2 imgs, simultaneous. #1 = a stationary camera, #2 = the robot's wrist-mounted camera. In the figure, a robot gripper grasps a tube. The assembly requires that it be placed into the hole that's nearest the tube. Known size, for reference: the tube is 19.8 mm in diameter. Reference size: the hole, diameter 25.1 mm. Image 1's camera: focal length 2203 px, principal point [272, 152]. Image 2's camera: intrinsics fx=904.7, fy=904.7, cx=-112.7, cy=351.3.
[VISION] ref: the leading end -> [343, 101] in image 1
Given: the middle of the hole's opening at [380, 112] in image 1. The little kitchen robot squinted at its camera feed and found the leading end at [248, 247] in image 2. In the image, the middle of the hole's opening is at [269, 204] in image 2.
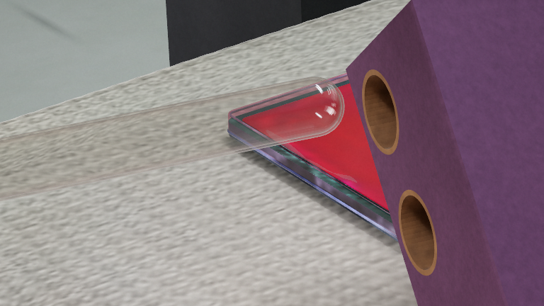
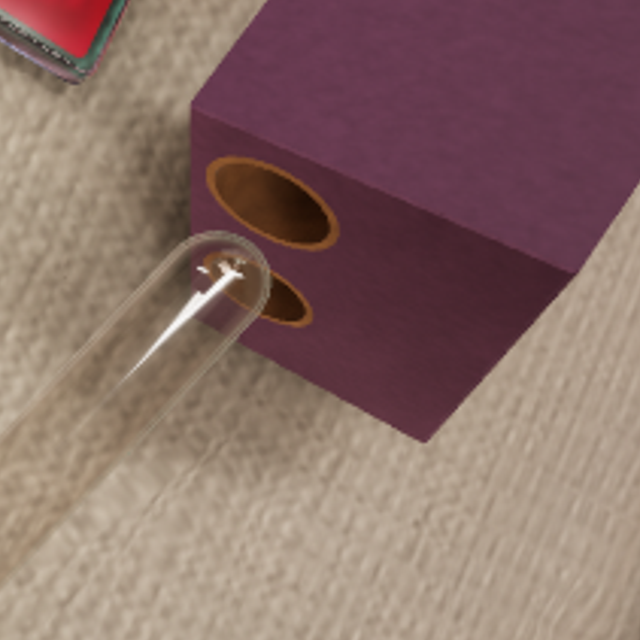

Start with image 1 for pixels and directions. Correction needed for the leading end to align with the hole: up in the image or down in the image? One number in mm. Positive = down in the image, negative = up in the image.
6.2

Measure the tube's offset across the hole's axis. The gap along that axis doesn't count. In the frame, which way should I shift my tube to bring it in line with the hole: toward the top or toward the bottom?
bottom

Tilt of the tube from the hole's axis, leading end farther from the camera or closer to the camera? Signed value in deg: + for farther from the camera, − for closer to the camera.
-7.0

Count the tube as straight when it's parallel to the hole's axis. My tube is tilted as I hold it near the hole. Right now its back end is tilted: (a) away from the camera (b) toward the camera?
a

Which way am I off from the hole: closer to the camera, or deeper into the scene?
Closer to the camera.

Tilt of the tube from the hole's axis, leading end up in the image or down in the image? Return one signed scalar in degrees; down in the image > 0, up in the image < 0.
0.7

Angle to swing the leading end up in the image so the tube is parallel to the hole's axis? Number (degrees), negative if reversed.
0.7
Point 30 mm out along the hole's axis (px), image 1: [297, 130]
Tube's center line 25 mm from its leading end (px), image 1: [270, 115]
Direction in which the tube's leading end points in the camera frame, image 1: [0.96, -0.20, 0.21]
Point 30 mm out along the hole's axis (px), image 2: [185, 321]
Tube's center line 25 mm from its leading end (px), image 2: [162, 339]
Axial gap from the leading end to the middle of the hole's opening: 12.7 mm
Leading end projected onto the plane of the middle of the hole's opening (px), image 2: [285, 196]
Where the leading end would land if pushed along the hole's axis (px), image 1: [378, 93]
